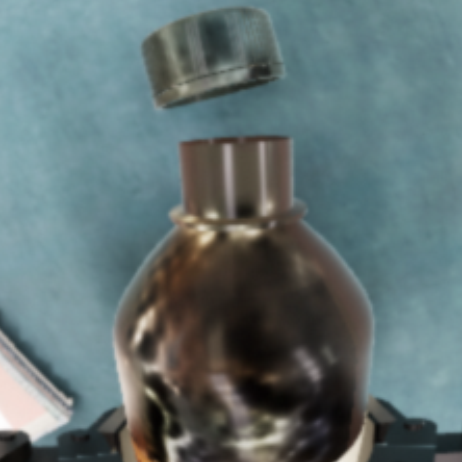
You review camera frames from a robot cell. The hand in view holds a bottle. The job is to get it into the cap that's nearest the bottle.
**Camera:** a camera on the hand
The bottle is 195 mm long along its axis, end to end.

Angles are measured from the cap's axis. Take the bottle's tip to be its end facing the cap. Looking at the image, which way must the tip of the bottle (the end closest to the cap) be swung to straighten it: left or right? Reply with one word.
left
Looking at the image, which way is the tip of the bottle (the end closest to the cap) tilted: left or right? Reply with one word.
right
